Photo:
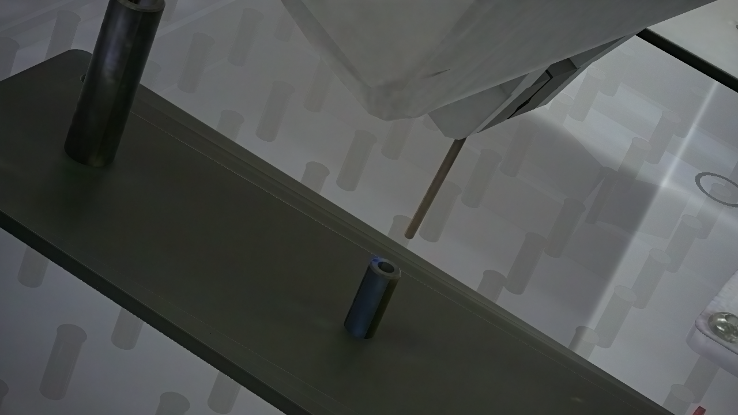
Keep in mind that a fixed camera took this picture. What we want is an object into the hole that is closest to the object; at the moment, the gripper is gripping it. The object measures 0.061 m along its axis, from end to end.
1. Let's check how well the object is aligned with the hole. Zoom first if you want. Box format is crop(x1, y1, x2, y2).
crop(300, 120, 480, 300)
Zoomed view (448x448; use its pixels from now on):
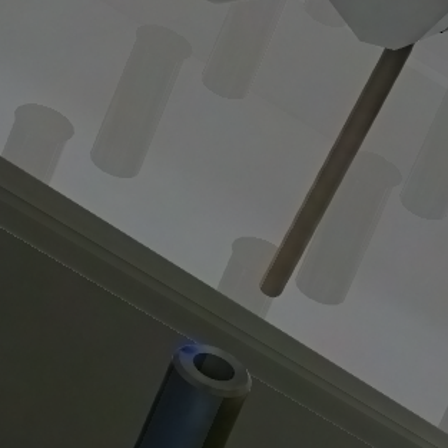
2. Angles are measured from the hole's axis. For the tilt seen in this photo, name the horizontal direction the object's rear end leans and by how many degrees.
Right, 4°
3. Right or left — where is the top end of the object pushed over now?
It is pushed over to the right.
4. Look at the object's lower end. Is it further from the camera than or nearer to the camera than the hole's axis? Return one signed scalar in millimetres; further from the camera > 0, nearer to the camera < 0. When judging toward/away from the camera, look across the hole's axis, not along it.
2.8
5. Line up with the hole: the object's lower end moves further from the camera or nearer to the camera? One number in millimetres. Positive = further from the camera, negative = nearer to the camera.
-2.8
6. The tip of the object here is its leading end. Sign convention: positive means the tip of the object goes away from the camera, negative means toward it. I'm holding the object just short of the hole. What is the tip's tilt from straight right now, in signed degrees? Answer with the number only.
2
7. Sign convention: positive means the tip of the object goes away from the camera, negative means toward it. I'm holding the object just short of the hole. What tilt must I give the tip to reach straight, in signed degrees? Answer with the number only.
-2
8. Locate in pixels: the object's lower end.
(269, 290)
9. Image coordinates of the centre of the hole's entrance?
(213, 367)
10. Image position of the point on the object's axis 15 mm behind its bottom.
(343, 151)
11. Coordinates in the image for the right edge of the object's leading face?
(280, 296)
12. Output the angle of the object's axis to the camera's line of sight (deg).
57
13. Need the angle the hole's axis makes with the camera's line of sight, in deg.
58
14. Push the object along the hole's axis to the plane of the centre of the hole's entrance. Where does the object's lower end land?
(239, 358)
